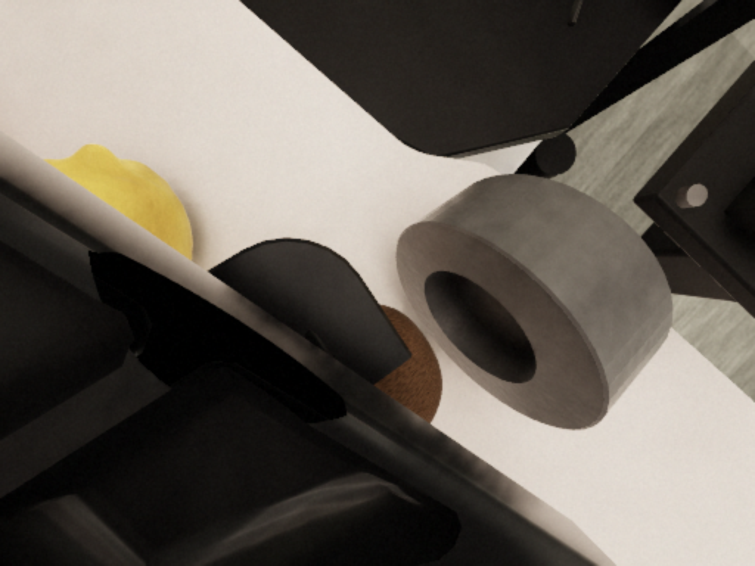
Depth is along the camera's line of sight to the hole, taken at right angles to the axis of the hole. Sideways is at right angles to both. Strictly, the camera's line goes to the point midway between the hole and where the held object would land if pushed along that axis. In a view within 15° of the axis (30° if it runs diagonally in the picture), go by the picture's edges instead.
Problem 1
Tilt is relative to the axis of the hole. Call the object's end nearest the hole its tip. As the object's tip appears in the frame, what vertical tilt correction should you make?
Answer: Tip tilted up

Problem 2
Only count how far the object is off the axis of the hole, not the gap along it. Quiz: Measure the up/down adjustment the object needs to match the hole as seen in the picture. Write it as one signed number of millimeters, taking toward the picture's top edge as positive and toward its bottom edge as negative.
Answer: -7.8 mm

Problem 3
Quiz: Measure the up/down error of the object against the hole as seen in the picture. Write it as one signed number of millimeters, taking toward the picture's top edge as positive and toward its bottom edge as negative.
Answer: +7.8 mm

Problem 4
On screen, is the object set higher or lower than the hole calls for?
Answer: higher

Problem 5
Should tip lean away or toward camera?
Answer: away
